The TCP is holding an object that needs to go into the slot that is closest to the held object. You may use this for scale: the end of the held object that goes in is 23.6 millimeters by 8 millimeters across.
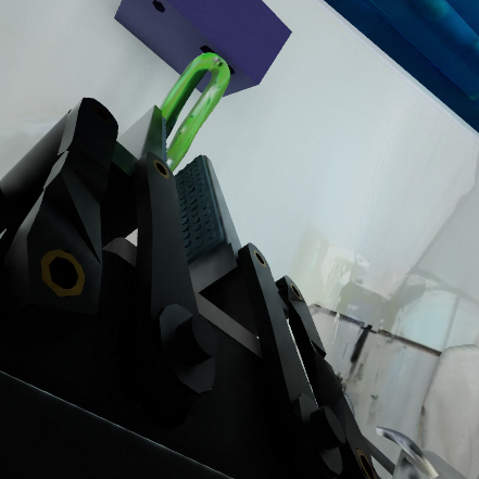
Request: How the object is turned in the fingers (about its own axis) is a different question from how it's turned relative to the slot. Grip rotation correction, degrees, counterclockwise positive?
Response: -10°
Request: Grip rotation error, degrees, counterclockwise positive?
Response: +10°
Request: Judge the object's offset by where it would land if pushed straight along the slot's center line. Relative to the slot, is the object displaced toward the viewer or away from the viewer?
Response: Toward the viewer
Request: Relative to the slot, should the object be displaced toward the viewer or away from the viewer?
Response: Away from the viewer
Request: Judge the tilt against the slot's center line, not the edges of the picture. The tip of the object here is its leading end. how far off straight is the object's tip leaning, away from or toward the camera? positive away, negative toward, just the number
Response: +3°
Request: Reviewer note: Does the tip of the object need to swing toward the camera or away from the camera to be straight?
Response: The tip needs to swing 3° toward the camera.
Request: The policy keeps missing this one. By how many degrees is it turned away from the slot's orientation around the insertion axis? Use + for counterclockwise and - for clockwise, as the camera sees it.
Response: 4°
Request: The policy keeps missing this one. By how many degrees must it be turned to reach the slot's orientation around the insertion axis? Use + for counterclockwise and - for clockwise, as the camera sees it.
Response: -4°
